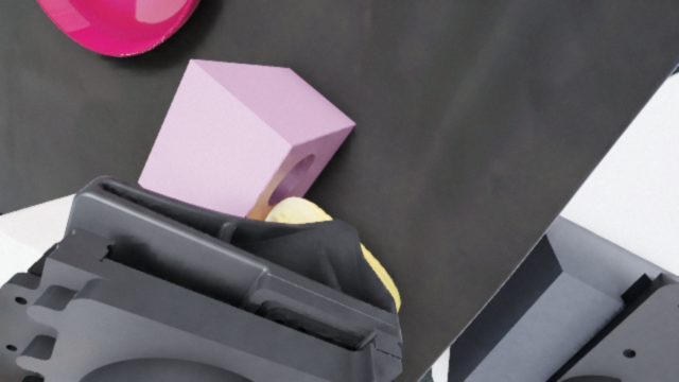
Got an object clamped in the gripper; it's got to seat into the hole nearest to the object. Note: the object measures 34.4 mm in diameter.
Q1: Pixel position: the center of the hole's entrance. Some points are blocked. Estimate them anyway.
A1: (292, 180)
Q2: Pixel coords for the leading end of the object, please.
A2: (272, 210)
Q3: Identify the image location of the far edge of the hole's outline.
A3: (295, 185)
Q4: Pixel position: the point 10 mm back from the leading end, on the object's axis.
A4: (286, 222)
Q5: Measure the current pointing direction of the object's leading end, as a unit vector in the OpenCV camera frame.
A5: [-0.77, -0.63, 0.09]
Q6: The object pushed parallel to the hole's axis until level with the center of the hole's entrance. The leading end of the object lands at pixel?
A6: (268, 206)
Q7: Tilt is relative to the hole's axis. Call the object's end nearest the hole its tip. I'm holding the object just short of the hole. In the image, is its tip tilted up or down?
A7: Down
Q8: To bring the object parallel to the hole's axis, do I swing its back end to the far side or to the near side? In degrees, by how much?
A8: far side, 1 degree
